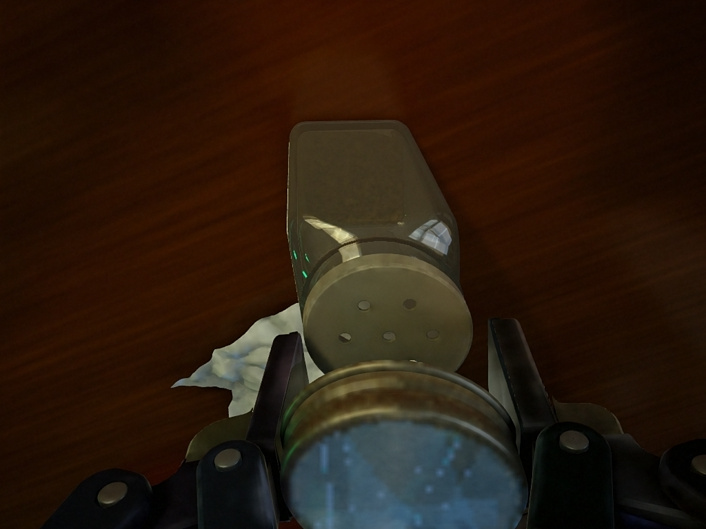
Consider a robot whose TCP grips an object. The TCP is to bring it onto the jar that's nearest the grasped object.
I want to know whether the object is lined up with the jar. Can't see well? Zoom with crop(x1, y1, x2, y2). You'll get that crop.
crop(190, 159, 560, 529)
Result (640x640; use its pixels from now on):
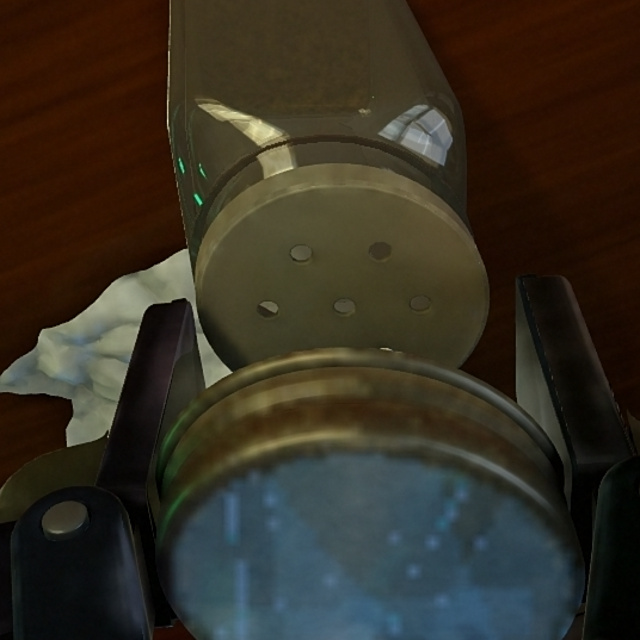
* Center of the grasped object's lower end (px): (362, 498)
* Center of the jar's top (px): (346, 306)
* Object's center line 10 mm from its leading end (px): (365, 575)
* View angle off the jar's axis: 40°
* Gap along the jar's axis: 33.9 mm
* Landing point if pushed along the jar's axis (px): (331, 306)
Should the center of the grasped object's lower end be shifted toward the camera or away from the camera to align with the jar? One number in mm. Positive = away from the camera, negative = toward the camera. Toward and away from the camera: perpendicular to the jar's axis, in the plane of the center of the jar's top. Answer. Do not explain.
+0.6
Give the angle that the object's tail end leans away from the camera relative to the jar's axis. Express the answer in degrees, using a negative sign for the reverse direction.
0
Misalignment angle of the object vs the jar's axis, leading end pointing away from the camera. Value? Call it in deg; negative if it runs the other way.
0
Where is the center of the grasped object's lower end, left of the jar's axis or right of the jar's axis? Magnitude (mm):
Left, 2.0 mm
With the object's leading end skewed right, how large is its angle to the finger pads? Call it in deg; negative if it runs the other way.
0
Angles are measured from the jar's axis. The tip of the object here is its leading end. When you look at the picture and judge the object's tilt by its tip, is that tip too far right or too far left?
The tip is too far right.
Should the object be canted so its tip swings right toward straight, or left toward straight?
Left
